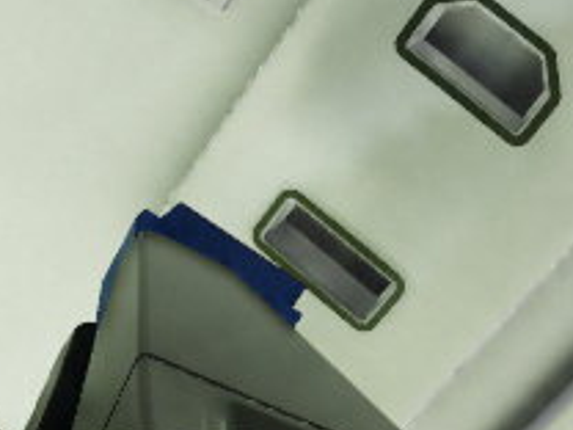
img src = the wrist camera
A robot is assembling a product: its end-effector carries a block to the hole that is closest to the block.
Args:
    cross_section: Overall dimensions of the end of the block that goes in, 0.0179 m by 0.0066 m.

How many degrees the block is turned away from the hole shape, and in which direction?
5° counterclockwise

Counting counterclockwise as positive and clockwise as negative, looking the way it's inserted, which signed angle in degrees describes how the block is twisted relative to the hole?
5°

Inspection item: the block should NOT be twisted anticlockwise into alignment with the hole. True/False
True

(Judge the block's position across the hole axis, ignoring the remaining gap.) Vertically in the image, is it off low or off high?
High

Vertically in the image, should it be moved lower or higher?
Lower

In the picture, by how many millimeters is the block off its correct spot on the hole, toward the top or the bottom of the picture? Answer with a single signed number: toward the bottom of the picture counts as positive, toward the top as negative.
-8 mm

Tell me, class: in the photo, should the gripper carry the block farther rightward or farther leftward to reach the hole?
It should carry it farther rightward.
